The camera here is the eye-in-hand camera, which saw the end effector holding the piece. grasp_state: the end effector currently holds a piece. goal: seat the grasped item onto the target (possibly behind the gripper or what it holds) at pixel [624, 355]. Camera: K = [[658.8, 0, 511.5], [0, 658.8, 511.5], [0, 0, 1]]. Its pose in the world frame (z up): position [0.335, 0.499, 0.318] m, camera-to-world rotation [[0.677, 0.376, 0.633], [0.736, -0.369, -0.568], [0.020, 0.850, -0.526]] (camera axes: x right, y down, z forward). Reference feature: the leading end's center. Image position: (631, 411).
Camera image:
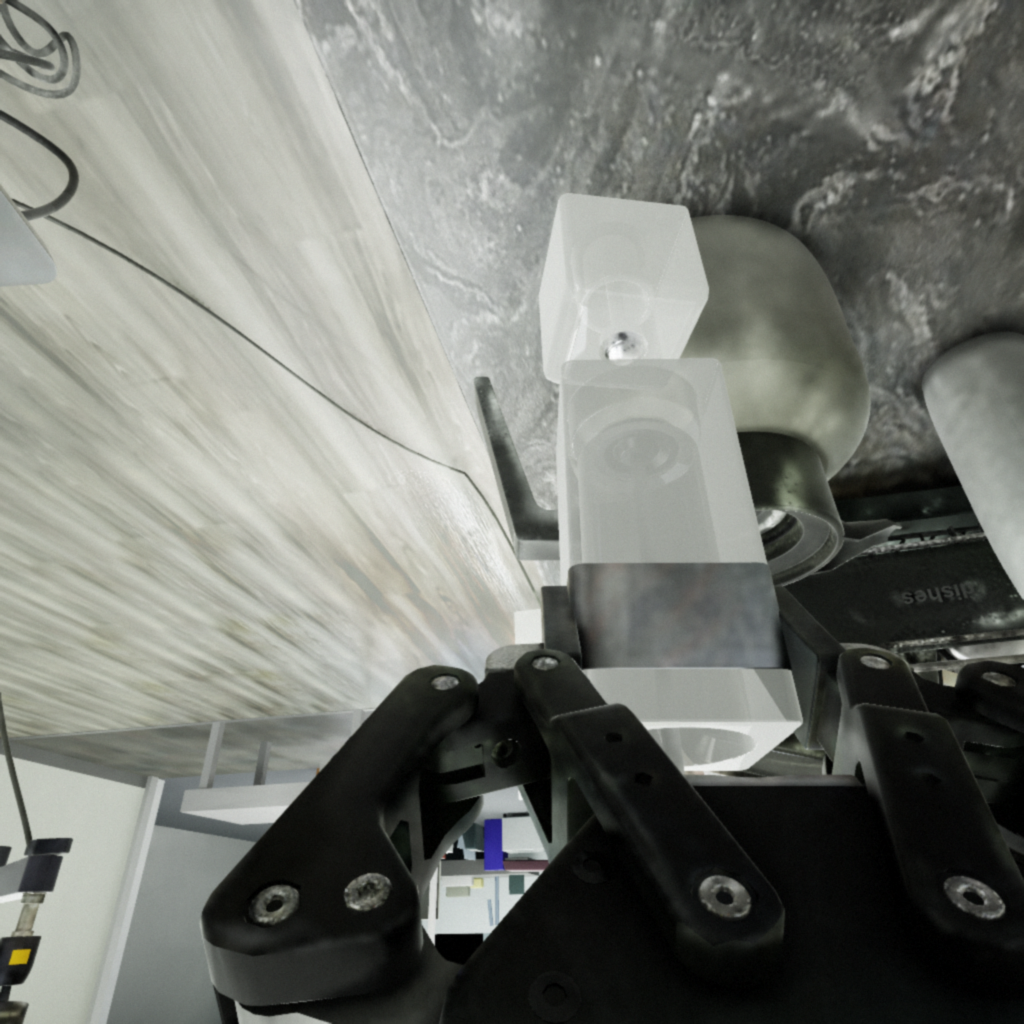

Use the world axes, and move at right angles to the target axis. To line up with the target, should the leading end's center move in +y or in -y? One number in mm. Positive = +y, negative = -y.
1.5

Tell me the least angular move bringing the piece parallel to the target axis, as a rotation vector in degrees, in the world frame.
[0, 2, 0]

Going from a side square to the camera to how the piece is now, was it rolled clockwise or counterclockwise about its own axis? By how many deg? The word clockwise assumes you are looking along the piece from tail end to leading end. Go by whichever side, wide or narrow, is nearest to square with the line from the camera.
12° clockwise

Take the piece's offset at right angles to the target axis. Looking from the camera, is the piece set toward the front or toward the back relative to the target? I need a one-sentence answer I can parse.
It is set toward the back.

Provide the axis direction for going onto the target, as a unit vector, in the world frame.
[0.00, 0.00, -1.00]

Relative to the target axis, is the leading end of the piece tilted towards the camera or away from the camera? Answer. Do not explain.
away

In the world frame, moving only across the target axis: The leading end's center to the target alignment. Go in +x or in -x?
-x

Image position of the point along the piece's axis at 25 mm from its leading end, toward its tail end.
(638, 474)

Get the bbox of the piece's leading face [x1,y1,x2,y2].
[555, 356, 722, 457]

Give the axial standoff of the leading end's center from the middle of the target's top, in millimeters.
22.3

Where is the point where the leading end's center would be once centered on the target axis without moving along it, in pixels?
(631, 406)

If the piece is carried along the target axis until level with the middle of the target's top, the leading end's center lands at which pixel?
(623, 361)
